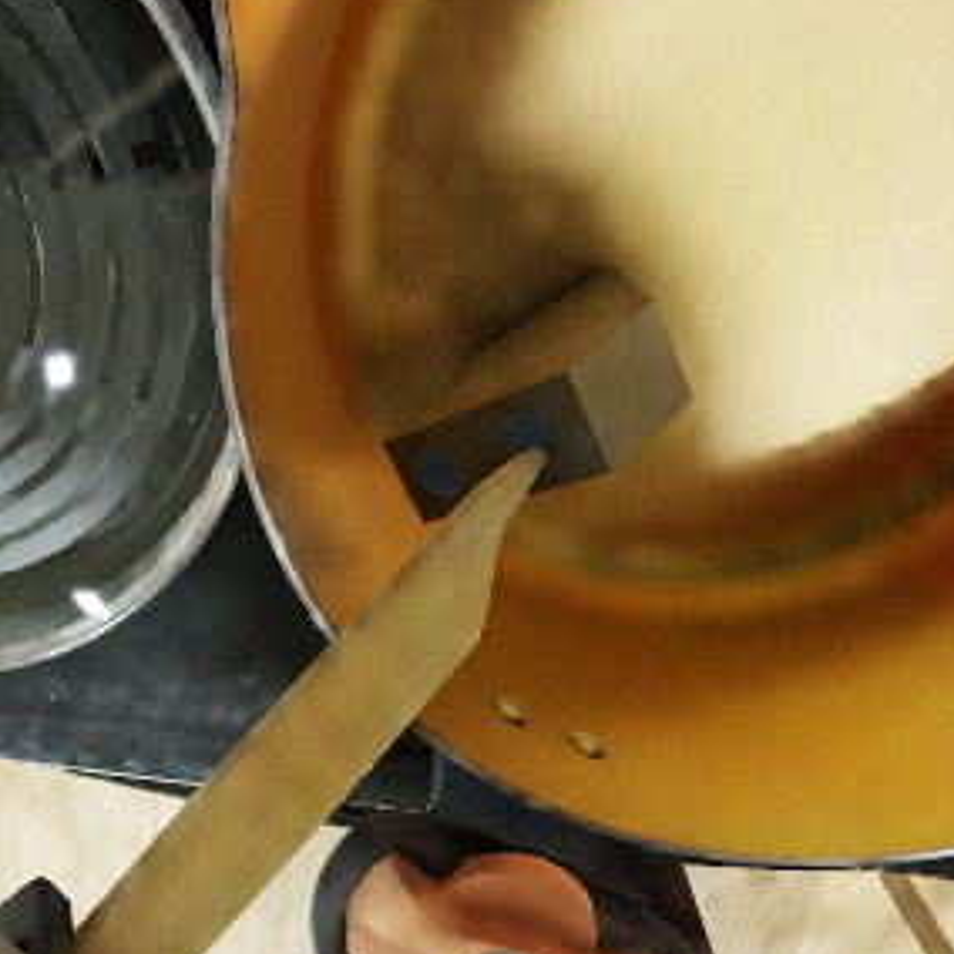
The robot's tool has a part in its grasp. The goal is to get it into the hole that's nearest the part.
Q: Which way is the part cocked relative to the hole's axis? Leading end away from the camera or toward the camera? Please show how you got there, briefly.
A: Leading end at (536, 453)
50 mm back along its center line: (402, 600)
If it were straight, that would be at (392, 575)
The difference has a component of 9.1 px away from the camera
At about 3.23 px/mm, that's 9.1 / 3.23 = 2.8 mm
Its tail end leans asin(2.8 / 50) = 3° that way, so its leading end points toward the camera
Final answer: Toward
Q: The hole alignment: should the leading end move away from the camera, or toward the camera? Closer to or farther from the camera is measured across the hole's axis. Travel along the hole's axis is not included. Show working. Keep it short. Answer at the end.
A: Leading end at (536, 453), hole at (530, 443)
Gap along the axis ≈ 5.1 mm
Pushed straight in, it lands at (550, 442)
Its miss has a component of 15.7 px toward the camera
Scale that way ≈ 3.7 px/mm
Offset = 15.7 / 3.7 = 4.2 mm
Final answer: Away
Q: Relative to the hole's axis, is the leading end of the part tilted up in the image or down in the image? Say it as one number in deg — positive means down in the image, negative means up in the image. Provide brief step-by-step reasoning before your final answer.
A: Leading end at (536, 453)
50 mm back along its center line: (402, 600)
If it were straight, that would be at (392, 575)
The difference has a component of 25.4 px down in the image
At about 5.2 px/mm, that's 25.4 / 5.2 = 4.9 mm
Its tail end leans asin(4.9 / 50) = 6° that way, so its leading end points up in the image
Final answer: -6
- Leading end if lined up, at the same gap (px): (517, 454)
